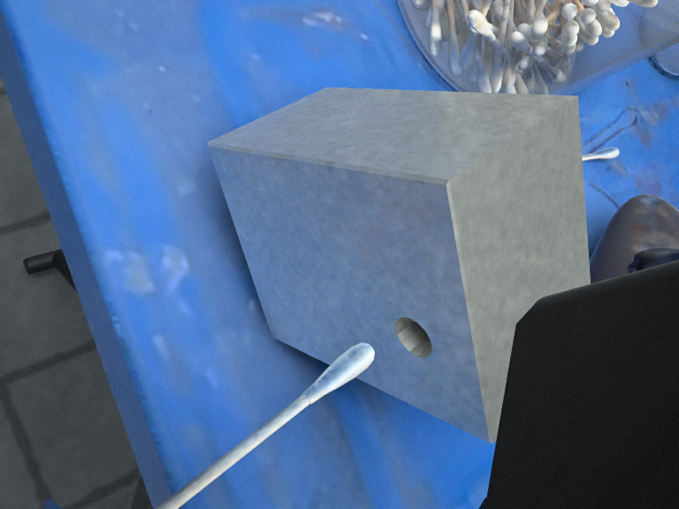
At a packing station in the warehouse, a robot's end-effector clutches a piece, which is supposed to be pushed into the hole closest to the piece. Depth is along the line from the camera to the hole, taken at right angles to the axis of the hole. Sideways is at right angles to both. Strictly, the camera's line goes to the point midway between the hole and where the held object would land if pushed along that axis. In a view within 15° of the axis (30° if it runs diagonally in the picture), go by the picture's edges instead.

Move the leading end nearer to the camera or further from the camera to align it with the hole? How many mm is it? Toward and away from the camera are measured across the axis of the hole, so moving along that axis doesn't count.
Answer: further, 4.9 mm
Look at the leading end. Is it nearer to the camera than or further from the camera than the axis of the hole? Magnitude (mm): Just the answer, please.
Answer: nearer, 4.9 mm
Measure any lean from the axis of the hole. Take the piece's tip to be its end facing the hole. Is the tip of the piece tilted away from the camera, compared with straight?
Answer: No
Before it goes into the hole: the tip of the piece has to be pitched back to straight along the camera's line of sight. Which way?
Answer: Away from the lens
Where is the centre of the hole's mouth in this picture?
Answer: (413, 337)
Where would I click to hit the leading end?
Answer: (371, 348)
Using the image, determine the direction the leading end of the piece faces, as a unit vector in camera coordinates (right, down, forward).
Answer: [0.73, -0.49, 0.47]
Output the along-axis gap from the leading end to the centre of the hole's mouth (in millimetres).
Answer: 11.4 mm
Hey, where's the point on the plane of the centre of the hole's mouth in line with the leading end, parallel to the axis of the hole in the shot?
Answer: (413, 314)
